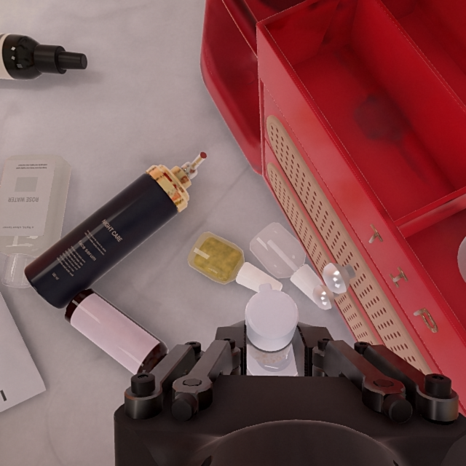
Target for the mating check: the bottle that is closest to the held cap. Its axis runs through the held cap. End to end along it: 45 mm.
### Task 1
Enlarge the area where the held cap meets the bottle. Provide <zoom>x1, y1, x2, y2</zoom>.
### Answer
<zoom>200, 300, 300, 400</zoom>
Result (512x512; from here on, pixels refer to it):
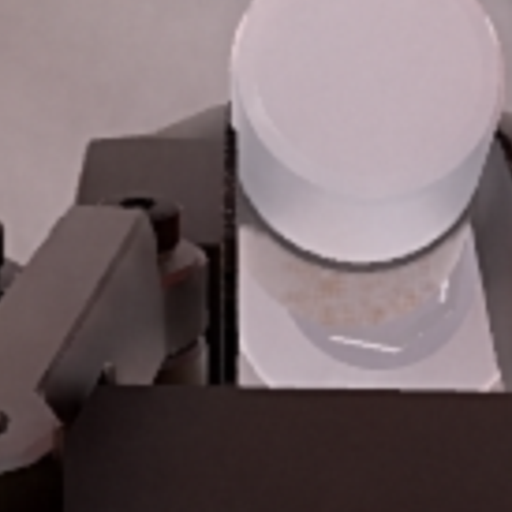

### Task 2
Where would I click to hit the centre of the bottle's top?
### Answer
(378, 256)

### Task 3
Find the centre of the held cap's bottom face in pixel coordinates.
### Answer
(347, 207)

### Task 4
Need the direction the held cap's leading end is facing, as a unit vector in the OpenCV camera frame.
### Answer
[0.03, 0.49, 0.87]

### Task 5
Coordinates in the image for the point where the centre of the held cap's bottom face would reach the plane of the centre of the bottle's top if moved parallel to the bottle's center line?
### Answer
(348, 222)

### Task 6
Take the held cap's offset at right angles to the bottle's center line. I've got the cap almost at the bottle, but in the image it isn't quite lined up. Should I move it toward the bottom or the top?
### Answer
bottom

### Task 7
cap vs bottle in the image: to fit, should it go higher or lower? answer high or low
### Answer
low

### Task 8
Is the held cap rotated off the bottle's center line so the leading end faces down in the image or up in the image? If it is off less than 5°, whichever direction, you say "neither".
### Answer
Down

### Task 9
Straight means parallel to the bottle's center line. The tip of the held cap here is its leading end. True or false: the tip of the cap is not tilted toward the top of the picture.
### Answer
True

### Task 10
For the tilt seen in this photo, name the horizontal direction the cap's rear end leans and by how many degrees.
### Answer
Right, 2.9°

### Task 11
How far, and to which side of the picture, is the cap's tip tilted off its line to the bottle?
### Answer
2.9° to the left
